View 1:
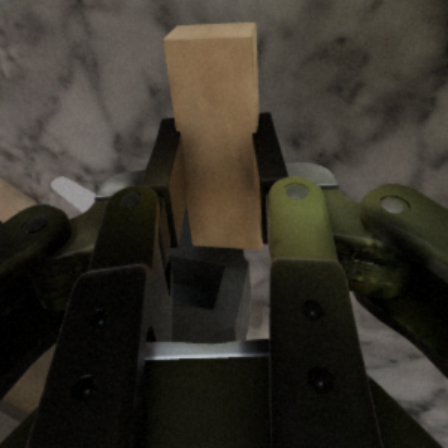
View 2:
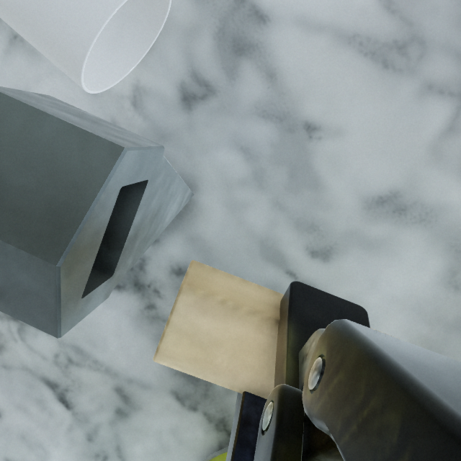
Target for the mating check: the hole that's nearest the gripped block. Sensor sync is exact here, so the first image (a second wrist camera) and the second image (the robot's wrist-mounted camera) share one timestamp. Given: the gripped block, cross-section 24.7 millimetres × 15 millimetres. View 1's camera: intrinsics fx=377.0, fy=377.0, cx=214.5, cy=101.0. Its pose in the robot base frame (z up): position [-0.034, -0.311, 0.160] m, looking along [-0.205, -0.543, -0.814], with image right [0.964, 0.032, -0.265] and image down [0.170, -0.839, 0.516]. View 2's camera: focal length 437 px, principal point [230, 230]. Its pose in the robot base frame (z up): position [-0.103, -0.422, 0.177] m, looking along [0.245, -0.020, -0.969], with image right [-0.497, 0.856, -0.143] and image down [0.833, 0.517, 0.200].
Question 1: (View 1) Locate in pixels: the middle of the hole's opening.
[184, 279]
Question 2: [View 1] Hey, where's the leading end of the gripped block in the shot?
[229, 233]
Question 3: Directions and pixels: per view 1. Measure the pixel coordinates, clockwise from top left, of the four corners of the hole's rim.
[160, 253], [225, 266], [213, 310], [142, 294]
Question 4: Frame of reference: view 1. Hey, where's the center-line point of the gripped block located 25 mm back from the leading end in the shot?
[224, 177]
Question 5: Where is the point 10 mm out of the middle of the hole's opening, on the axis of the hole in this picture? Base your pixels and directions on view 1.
[181, 263]
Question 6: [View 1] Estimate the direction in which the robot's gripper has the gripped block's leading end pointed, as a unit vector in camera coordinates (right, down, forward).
[0.08, 0.91, 0.41]
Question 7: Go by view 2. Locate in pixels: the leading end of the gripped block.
[172, 308]
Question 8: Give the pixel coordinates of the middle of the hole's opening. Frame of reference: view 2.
[116, 236]
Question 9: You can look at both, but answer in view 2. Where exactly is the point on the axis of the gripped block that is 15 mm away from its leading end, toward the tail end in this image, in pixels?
[224, 328]
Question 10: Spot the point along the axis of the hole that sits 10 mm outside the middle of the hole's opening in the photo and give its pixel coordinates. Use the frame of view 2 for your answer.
[155, 254]
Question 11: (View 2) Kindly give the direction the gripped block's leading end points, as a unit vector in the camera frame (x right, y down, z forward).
[-0.93, -0.36, -0.05]
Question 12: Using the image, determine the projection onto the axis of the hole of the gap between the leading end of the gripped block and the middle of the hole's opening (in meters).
0.0175
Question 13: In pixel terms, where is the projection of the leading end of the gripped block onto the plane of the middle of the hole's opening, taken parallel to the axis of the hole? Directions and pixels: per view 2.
[112, 281]
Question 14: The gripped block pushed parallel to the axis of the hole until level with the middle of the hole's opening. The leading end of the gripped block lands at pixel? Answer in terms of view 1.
[232, 263]
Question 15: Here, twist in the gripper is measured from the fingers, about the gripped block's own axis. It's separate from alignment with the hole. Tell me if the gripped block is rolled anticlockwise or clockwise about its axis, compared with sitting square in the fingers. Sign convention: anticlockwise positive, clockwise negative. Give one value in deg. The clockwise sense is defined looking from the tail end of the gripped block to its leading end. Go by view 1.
-8
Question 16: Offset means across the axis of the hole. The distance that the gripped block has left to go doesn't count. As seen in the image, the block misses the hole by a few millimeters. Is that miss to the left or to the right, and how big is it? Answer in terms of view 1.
To the right, 19.0 mm
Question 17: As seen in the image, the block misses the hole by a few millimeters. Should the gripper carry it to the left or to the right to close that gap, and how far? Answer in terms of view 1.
To the left, 19.0 mm
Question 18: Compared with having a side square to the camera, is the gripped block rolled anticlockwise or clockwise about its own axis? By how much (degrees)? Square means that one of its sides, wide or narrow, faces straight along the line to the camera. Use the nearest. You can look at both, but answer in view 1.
11 degrees clockwise
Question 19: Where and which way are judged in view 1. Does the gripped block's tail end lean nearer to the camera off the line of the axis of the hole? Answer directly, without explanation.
no
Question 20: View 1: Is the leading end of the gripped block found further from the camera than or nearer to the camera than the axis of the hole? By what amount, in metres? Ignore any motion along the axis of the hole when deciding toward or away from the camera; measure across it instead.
0.0032 m further
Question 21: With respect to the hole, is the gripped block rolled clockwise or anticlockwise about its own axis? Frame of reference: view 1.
anticlockwise
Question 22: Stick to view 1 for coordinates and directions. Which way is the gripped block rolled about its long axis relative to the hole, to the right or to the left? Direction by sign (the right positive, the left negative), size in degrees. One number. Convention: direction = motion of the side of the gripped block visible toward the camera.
7
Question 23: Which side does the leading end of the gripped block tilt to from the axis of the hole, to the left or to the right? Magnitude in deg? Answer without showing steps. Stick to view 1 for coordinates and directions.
1 degree left
